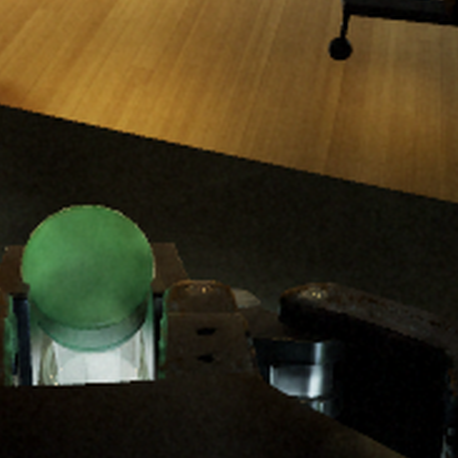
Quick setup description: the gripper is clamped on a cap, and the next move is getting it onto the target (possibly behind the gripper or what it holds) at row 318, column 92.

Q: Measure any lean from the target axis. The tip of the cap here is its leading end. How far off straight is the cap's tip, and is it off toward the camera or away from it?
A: 20°, away from the camera
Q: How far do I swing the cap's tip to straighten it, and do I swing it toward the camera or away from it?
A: 20°, toward the camera
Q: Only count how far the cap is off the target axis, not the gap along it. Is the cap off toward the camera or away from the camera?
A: away from the camera
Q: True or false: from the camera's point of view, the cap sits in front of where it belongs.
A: False
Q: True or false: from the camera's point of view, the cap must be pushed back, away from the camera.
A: False
